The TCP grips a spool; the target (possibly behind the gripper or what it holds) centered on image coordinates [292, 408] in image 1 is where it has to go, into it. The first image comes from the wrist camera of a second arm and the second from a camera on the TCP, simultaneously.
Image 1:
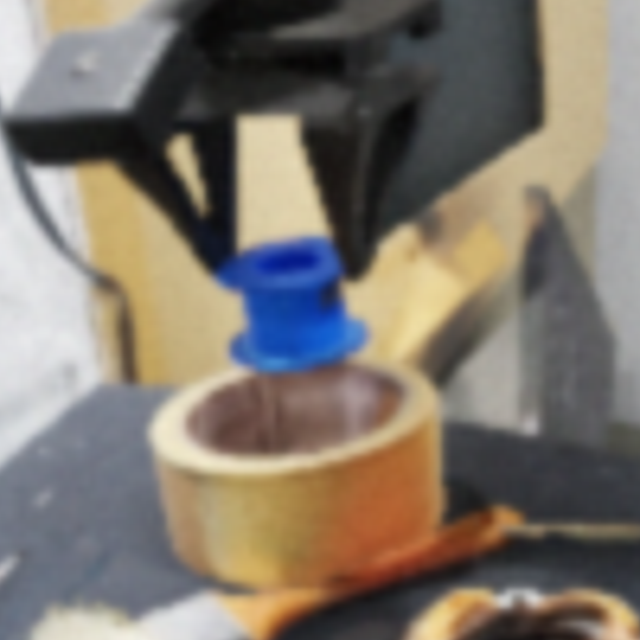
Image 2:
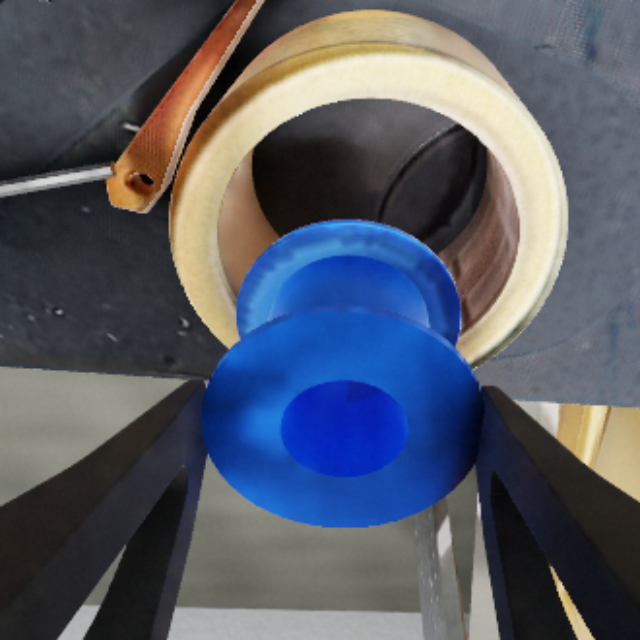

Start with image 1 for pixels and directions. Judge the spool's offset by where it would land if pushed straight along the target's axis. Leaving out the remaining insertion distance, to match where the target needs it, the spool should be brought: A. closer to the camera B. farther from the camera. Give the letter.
A
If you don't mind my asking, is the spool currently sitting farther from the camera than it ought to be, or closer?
farther
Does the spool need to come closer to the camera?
Yes.
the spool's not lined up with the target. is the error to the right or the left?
to the right
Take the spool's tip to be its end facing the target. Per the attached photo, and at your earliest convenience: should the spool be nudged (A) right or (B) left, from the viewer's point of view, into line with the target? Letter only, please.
B
